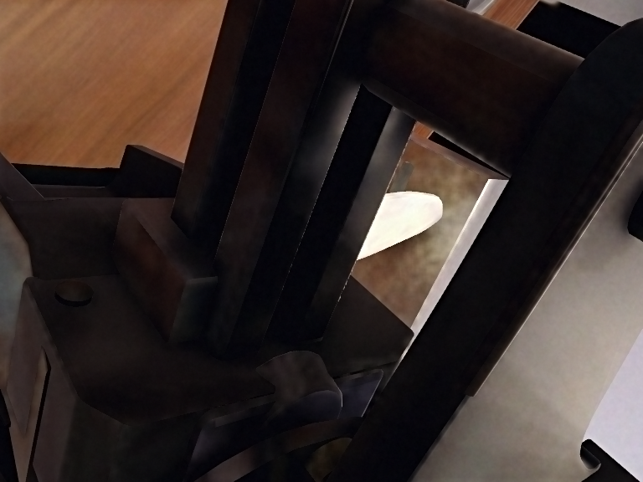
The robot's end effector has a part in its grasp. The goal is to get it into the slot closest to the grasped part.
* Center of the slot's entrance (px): [393, 198]
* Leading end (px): [438, 217]
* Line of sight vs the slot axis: 22 degrees
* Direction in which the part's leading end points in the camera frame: [0.66, -0.11, 0.75]
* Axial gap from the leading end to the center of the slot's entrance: 0.1 cm
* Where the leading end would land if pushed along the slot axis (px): [439, 217]

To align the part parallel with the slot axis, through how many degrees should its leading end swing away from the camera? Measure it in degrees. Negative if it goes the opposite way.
12

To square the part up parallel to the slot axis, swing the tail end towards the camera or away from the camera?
Towards

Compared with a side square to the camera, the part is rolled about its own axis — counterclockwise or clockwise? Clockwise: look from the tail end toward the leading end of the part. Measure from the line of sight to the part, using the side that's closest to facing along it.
Counterclockwise

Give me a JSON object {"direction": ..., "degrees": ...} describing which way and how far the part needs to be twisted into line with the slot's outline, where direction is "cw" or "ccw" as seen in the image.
{"direction": "ccw", "degrees": 19}

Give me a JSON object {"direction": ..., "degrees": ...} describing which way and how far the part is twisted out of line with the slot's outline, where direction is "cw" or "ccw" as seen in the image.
{"direction": "cw", "degrees": 19}

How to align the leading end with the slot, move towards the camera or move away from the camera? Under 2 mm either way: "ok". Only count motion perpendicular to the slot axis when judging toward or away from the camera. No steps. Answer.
Away

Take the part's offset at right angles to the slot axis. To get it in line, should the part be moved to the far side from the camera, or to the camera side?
To the far side from the camera, 13 mm.

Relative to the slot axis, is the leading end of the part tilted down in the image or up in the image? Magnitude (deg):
Up, 2 degrees

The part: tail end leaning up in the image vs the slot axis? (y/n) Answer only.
No
